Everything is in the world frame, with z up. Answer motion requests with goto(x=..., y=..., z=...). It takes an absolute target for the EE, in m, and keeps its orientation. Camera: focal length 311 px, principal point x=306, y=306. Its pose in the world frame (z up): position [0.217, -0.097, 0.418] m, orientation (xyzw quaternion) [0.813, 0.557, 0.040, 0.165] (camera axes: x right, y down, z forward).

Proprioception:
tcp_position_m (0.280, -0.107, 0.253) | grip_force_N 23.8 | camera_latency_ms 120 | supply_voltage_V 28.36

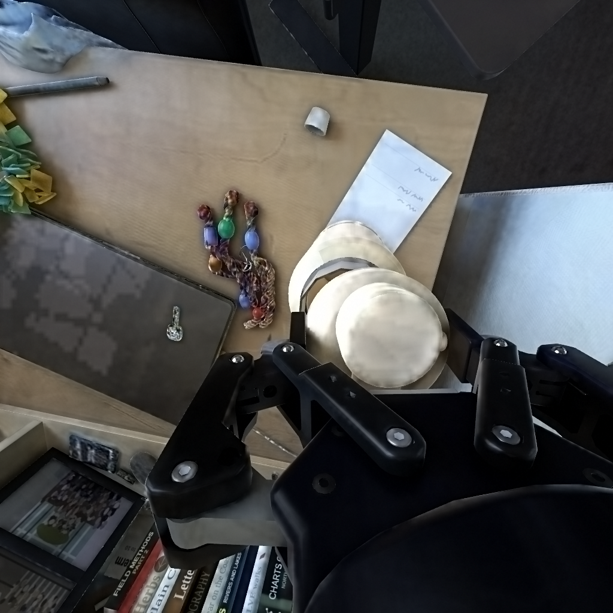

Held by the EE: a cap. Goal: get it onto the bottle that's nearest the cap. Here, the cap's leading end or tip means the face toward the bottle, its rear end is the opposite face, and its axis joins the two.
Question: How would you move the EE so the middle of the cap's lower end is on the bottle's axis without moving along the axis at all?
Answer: goto(x=0.277, y=-0.118, z=0.253)
